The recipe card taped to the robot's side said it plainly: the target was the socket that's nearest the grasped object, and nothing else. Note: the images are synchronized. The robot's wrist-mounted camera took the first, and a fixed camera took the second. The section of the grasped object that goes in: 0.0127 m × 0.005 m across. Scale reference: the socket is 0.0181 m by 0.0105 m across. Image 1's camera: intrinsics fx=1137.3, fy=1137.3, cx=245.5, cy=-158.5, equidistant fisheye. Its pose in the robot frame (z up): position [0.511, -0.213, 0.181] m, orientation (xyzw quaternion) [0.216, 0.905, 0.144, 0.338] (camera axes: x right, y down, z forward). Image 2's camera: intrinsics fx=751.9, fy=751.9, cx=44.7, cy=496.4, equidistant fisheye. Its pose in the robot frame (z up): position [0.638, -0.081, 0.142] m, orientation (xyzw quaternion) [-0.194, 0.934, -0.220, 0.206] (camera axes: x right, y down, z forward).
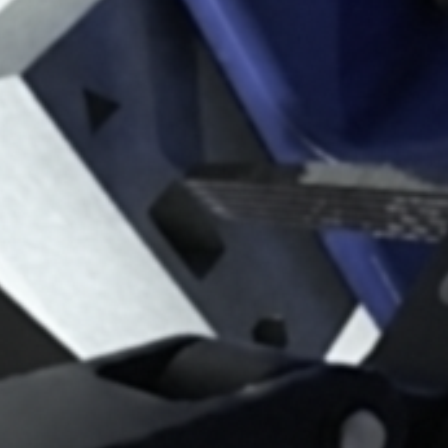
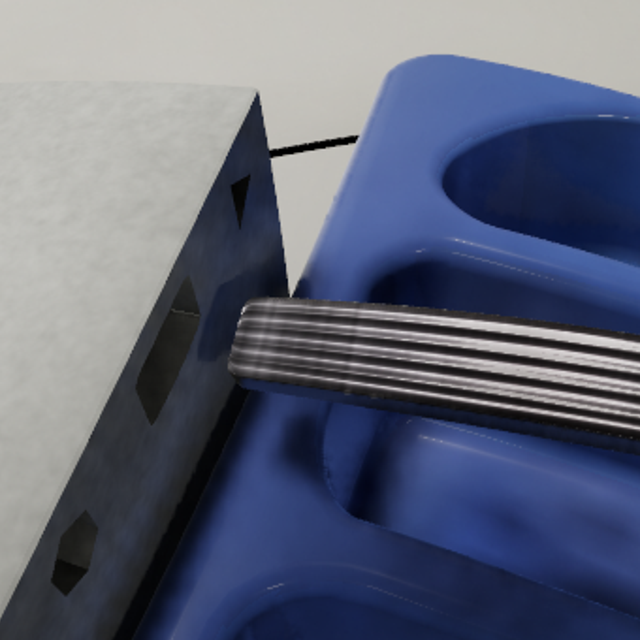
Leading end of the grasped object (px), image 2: (241, 341)
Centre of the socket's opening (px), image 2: (171, 350)
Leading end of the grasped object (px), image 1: (205, 190)

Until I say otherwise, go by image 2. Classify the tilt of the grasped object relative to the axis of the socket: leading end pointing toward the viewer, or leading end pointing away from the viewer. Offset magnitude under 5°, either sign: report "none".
Away

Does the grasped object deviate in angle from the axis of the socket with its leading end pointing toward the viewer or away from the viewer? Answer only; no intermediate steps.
Away
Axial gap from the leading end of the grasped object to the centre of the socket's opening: 7 mm
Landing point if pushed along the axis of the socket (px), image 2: (192, 331)

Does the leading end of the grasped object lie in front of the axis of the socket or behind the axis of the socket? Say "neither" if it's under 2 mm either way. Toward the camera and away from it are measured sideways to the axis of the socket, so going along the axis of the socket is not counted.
Behind

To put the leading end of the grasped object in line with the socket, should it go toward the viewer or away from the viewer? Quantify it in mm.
Toward, 6 mm
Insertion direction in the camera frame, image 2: [-0.84, -0.27, 0.47]

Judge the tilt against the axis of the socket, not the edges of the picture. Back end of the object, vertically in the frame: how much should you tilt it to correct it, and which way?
6°, down

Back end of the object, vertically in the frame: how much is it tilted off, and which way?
6°, up
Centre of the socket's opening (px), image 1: (188, 230)
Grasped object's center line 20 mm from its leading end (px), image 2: (390, 357)

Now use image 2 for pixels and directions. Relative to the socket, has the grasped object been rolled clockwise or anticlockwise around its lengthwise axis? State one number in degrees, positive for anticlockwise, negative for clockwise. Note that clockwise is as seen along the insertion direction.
+10

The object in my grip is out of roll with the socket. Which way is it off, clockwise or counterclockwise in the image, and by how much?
Counterclockwise, by 10°.
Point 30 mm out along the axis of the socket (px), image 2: (406, 406)
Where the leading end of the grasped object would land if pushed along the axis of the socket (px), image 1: (181, 193)

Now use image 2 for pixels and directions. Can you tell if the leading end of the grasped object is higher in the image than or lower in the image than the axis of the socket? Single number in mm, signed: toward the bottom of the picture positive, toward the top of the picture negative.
-3

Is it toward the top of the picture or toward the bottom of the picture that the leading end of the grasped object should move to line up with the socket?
Down
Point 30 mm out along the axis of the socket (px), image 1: (306, 221)
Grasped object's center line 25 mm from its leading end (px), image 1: (290, 196)
